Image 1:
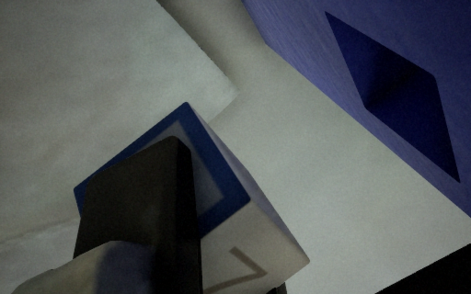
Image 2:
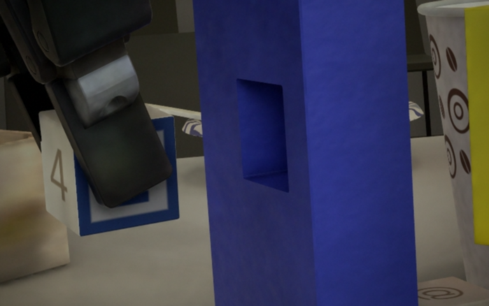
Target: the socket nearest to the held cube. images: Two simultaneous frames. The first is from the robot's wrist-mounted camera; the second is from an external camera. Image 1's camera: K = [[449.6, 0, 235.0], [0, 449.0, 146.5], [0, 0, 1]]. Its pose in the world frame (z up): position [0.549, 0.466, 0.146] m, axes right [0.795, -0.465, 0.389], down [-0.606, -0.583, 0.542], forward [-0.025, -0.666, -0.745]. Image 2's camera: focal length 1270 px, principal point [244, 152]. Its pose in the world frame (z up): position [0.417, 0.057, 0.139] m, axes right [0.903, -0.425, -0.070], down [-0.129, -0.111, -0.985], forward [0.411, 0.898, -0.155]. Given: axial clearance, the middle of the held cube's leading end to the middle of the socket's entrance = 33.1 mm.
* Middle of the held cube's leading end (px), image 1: [249, 181]
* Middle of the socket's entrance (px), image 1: [391, 96]
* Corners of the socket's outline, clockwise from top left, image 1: [323, 9], [434, 75], [461, 184], [365, 108]
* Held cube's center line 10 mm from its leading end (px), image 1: [211, 210]
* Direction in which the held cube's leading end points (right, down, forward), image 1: [0.79, -0.61, -0.04]
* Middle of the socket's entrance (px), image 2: [261, 134]
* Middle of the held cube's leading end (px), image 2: [157, 157]
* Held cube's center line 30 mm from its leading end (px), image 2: [58, 172]
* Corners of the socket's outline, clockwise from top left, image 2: [236, 78], [282, 85], [289, 193], [243, 178]
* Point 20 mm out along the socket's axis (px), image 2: [200, 142]
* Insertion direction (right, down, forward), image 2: [0.90, -0.13, 0.41]
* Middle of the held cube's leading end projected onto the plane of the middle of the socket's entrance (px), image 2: [259, 142]
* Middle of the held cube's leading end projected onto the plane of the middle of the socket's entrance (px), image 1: [379, 82]
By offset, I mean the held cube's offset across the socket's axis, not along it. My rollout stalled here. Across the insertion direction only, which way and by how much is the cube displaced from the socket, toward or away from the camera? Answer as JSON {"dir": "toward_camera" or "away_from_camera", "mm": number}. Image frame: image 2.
{"dir": "away_from_camera", "mm": 2.5}
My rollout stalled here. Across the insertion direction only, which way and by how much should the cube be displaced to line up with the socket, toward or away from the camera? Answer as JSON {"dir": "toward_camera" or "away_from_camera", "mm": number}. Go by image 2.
{"dir": "toward_camera", "mm": 2.5}
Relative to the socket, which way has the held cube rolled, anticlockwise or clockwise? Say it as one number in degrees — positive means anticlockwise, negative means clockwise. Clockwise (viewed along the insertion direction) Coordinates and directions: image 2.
-4.8
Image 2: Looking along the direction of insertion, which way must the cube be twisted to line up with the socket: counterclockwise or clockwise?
counterclockwise
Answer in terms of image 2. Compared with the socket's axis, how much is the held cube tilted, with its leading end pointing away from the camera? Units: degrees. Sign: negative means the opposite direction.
0.8
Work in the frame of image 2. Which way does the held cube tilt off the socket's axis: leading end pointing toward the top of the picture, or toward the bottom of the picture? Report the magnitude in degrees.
Up, 0.9°
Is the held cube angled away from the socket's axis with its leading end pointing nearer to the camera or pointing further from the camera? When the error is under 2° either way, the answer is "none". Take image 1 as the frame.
none
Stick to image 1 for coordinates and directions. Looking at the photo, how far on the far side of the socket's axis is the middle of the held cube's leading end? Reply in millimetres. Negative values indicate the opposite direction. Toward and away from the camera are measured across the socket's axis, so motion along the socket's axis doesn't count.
0.4
